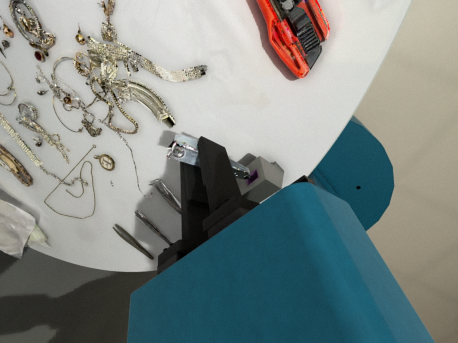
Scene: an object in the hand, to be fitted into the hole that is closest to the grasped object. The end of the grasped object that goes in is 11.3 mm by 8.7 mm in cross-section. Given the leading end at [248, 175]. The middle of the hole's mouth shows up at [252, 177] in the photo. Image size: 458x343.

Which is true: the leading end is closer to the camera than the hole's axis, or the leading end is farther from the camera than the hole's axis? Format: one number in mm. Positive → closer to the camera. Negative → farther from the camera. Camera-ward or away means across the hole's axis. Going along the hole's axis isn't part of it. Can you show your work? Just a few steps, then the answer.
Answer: Leading end at [248, 175], hole at [252, 177]
Gap along the axis ≈ 7.7 mm
Pushed straight in, it lands at [254, 179]
Its miss has a component of 2.9 px closer to the camera
Scale that way ≈ 0.67 px/mm
Offset = 2.9 / 0.67 = 4.3 mm
Answer: 4.3
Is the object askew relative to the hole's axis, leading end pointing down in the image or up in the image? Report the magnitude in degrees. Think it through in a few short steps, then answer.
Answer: Leading end at [248, 175]
50 mm back along its center line: [202, 155]
If it were straight, that would be at [205, 150]
The difference has a component of 6.3 px down in the image
At about 1.27 px/mm, that's 6.3 / 1.27 = 5.0 mm
Its tail end leans asin(5.0 / 50) = 6° that way, so its leading end points up in the image
Answer: up, 6°
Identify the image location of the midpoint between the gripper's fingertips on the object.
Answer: [202, 154]
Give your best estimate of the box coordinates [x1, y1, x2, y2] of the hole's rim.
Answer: [246, 169, 258, 185]
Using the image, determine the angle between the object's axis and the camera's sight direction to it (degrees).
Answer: 52°
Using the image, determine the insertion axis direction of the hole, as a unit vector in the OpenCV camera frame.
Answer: [0.74, 0.41, 0.53]
